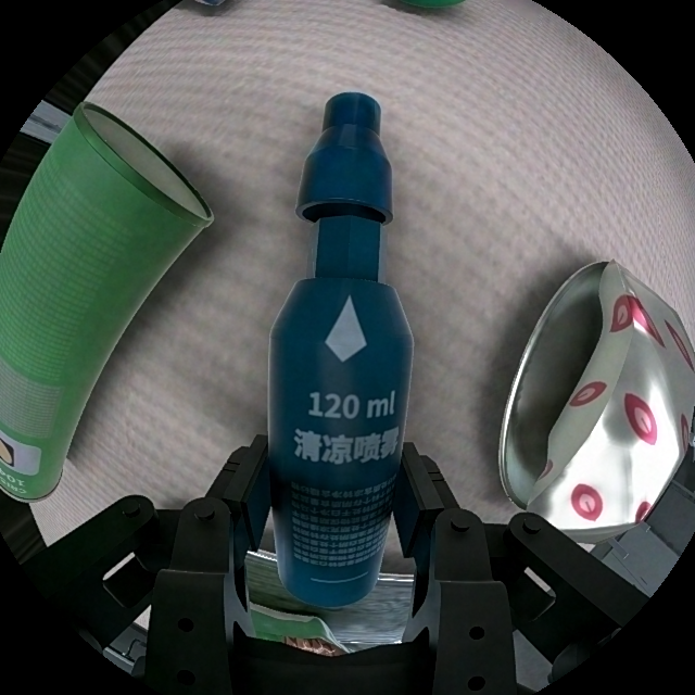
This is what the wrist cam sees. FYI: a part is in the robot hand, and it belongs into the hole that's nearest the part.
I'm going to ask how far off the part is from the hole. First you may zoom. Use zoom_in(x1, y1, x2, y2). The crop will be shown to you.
zoom_in(190, 110, 520, 440)
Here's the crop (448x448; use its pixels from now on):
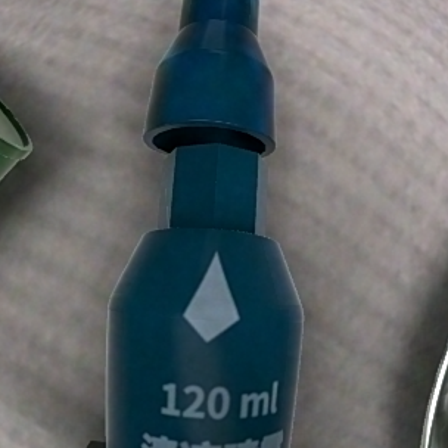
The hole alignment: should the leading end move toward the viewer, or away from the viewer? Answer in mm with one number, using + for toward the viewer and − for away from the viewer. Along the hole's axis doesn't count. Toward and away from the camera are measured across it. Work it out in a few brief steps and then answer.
Leading end at (216, 163), hole at (209, 145)
Gap along the axis ≈ 3.4 mm
Pushed straight in, it lands at (217, 149)
Its miss has a component of 3.2 px away from the viewer
Scale that way ≈ 1.28 px/mm
Offset = 3.2 / 1.28 = 2.5 mm
Answer: 2.5
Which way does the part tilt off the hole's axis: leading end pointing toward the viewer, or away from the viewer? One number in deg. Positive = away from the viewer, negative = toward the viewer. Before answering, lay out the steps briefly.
Leading end at (216, 163)
50 mm back along its center line: (201, 386)
If it were straight, that would be at (201, 379)
The difference has a component of 7.3 px toward the viewer
At about 1.46 px/mm, that's 7.3 / 1.46 = 5.0 mm
Its rear end leans asin(5.0 / 50) = 6° that way, so its leading end points away from the viewer
Answer: 6
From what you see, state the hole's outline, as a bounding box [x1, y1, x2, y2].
[152, 126, 265, 160]
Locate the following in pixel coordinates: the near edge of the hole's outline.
(209, 126)
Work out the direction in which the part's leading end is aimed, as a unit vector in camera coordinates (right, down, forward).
[0.07, -0.99, -0.08]
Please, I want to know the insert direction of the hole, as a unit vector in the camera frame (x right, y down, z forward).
[0.07, -0.98, -0.18]
